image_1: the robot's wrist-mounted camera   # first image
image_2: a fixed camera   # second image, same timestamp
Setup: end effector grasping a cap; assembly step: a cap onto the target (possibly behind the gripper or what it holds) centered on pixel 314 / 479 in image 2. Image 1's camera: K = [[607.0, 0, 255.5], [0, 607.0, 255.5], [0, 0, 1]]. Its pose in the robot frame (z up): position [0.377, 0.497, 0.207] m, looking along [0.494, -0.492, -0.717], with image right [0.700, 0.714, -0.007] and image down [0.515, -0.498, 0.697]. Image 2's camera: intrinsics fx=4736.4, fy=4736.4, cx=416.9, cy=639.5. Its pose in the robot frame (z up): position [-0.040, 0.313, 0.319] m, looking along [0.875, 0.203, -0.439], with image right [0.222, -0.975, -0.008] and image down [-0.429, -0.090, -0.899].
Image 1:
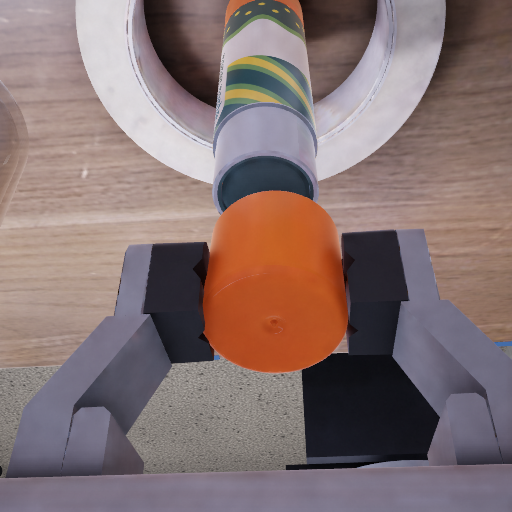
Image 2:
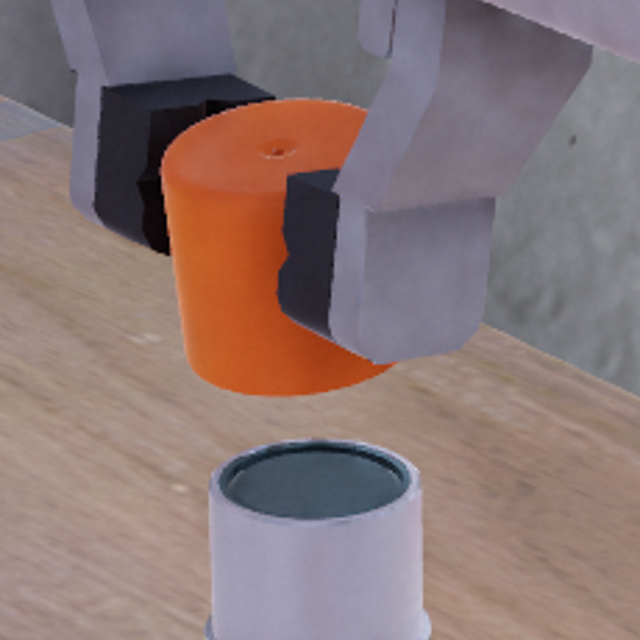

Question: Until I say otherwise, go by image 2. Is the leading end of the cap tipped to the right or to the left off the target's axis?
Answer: Right
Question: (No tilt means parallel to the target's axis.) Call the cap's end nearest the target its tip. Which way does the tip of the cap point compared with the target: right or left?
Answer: Right
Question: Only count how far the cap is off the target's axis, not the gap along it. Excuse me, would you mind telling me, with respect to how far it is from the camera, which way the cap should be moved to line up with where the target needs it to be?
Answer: Nearer the camera
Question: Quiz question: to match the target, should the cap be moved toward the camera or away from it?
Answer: Toward it
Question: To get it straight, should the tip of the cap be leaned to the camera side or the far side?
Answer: Lean it 5° to the camera side.
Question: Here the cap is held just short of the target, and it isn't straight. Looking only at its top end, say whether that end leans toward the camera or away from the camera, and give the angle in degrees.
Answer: Toward the camera, 5°
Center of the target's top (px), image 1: (265, 195)
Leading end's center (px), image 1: (275, 245)
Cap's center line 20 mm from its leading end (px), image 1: (274, 309)
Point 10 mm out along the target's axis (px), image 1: (265, 224)
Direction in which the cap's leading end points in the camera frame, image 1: [0.03, -0.60, 0.80]
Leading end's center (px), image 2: (302, 340)
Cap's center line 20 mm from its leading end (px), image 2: (281, 181)
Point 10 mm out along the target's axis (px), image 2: (312, 399)
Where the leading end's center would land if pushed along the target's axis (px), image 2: (304, 474)
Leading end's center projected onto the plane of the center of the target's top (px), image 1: (273, 195)
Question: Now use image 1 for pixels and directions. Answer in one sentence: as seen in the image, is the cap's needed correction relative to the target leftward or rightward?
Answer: Its needed correction is leftward.
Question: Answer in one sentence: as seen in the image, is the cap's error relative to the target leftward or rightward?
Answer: Its error is rightward.
